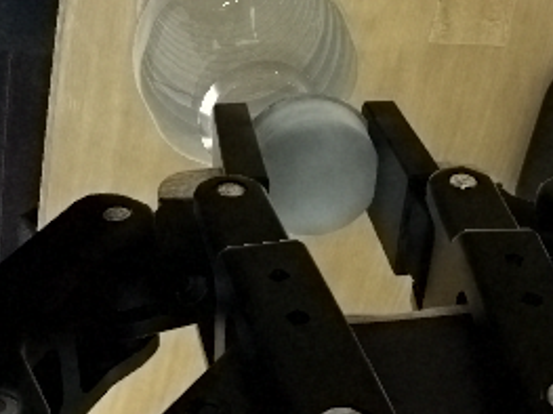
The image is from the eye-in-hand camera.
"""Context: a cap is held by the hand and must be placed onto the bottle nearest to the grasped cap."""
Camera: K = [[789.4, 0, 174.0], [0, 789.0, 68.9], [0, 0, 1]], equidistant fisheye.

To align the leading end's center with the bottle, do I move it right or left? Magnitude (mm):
Left, 7.4 mm
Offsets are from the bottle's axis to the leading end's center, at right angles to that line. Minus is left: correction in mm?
-7.4 mm
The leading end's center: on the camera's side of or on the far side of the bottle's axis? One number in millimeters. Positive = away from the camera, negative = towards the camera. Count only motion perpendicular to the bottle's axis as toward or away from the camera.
-0.6
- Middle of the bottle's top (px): [263, 127]
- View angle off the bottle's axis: 27 degrees
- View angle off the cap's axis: 30 degrees
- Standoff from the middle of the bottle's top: 19.5 mm
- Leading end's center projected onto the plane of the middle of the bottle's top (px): [292, 115]
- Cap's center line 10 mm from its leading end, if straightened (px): [314, 177]
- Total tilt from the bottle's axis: 0 degrees
